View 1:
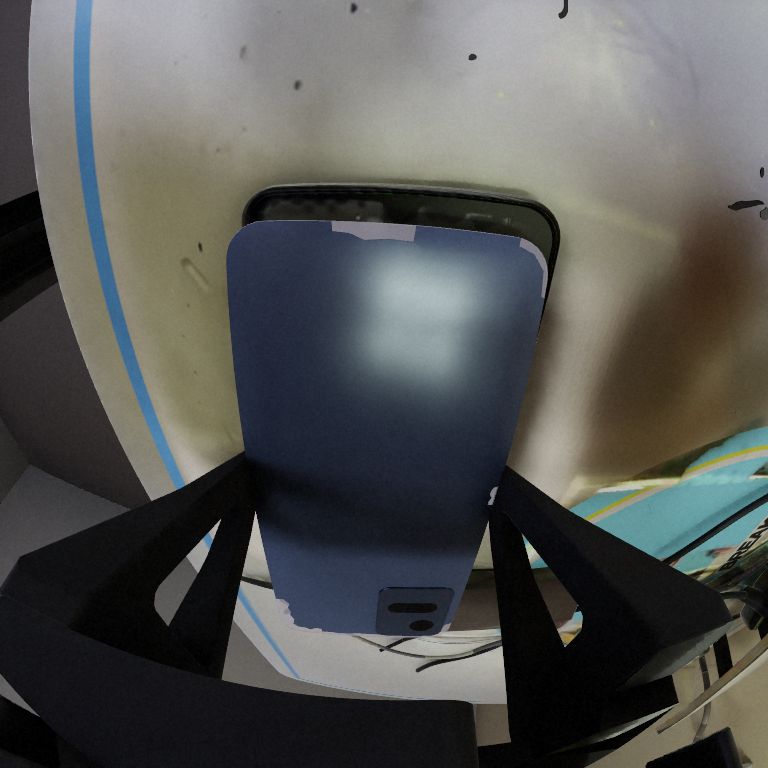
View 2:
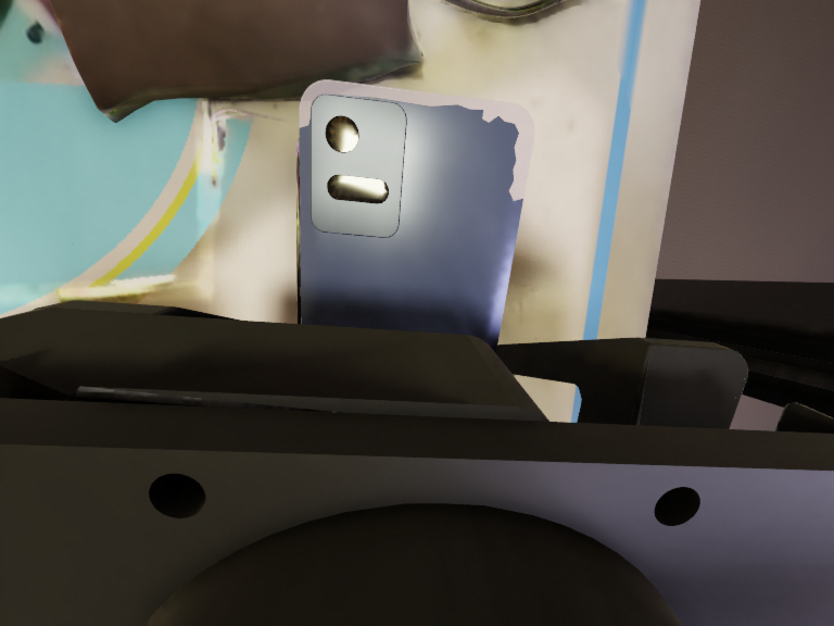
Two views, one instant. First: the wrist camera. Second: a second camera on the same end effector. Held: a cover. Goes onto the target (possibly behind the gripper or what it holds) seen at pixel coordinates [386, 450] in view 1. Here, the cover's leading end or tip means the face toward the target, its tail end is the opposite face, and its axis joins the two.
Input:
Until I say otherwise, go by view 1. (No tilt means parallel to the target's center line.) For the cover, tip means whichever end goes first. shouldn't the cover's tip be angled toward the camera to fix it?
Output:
yes
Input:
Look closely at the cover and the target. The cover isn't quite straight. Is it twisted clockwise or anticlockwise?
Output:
clockwise
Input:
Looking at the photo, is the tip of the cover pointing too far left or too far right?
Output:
It's pointing too far left.
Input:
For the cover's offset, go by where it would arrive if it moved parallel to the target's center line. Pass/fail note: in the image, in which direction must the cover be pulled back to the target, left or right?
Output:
Right
